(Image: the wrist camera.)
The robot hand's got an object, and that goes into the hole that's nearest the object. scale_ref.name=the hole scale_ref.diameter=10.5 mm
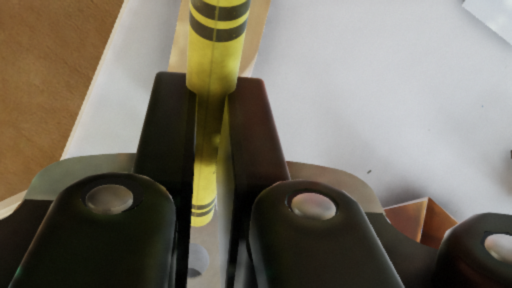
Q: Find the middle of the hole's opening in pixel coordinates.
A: [190, 259]
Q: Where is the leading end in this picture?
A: [196, 211]
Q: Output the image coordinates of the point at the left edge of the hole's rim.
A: [172, 258]
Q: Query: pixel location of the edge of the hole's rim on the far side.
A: [192, 242]
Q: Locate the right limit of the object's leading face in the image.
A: [213, 213]
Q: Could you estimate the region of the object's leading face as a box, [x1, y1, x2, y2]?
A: [180, 196, 213, 227]
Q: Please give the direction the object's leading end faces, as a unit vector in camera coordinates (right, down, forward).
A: [-0.14, 0.52, 0.84]
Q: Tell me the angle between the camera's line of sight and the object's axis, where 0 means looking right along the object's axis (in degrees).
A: 24 deg
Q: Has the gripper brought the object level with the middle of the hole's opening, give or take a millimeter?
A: no
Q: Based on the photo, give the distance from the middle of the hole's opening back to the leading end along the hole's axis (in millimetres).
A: 25 mm
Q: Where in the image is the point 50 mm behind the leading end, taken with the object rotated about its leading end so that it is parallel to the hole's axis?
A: [213, 72]
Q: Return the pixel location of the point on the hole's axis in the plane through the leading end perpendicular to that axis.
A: [195, 219]
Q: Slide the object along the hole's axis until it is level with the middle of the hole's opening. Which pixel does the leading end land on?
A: [191, 253]
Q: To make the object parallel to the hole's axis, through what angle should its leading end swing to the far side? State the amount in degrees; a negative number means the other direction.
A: -4
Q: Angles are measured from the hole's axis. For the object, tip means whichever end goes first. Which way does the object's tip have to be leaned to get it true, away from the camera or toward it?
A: Toward
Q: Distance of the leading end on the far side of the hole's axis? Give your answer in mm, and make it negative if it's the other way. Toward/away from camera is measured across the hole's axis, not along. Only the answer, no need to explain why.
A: 2
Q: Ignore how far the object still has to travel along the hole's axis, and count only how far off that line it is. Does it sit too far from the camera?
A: Yes.
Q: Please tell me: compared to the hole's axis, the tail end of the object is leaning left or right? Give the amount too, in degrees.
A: 0 deg
